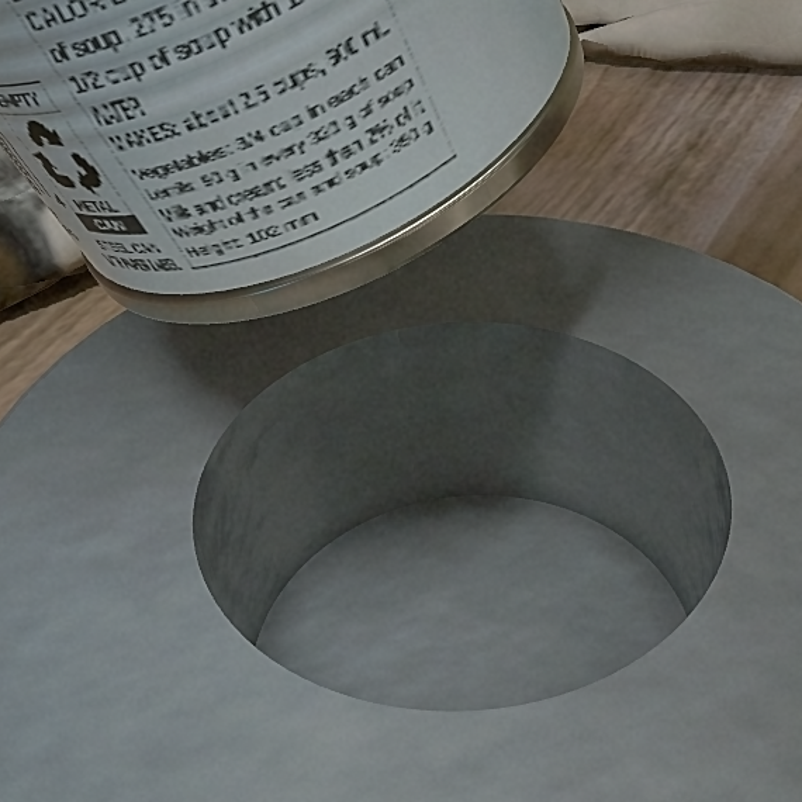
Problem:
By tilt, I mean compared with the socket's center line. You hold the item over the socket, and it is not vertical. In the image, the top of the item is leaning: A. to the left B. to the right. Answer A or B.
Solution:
A
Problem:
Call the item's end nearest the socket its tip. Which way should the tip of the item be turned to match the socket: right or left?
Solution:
Left
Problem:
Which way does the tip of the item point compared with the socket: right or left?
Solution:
Right
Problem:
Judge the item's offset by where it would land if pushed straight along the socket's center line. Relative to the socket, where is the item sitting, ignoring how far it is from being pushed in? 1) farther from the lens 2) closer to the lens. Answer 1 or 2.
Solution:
1
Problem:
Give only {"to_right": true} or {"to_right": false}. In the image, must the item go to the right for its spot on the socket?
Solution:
{"to_right": true}
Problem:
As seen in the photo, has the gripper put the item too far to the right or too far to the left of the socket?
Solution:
It has put it too far to the left.
